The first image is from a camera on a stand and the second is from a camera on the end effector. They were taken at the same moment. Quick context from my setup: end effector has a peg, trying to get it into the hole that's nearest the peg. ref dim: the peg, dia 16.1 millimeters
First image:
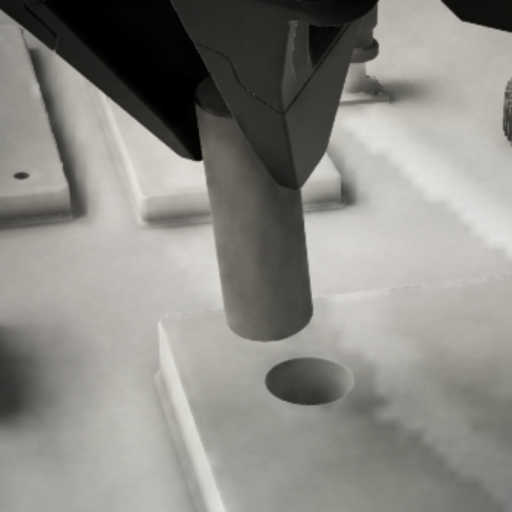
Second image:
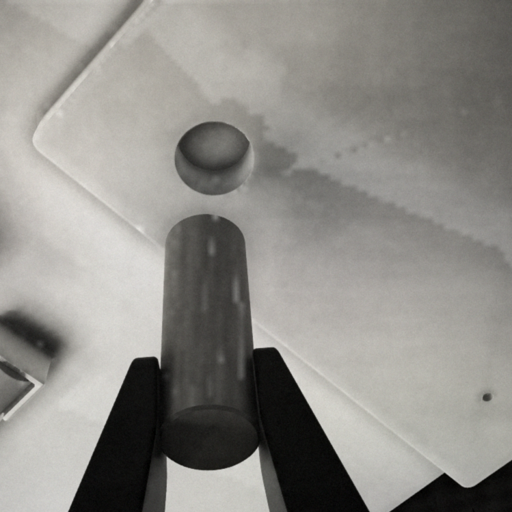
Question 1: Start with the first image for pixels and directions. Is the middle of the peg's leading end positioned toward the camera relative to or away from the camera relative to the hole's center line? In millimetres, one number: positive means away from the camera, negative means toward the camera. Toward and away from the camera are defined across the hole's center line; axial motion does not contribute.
-8

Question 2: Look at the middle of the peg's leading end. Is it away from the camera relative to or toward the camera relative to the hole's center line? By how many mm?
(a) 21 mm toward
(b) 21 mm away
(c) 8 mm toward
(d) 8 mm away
c

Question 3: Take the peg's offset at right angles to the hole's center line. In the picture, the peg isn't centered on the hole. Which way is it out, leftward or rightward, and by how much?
Leftward, 8 mm

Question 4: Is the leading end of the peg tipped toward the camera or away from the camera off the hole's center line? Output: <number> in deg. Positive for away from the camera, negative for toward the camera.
+9

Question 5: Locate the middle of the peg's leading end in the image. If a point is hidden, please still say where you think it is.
(269, 315)

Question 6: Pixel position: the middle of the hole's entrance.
(309, 380)

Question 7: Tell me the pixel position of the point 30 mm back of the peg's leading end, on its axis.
(253, 182)

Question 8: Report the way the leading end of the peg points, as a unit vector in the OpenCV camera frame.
[0.06, 0.79, 0.62]

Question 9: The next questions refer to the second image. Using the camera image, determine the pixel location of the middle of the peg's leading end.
(205, 245)

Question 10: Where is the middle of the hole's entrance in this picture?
(214, 159)

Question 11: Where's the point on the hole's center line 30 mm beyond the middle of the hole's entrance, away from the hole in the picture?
(216, 221)

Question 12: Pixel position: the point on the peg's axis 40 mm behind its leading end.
(208, 396)

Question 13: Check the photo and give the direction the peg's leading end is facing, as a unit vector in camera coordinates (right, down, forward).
[-0.04, -0.65, 0.76]

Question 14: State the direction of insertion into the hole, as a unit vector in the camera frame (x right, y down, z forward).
[-0.03, -0.50, 0.87]

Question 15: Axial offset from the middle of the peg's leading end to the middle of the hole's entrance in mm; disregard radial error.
19 mm

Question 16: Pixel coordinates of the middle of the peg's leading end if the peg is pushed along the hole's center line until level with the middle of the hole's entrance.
(205, 204)

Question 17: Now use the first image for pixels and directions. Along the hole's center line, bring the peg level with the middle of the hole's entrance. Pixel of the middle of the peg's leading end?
(269, 402)
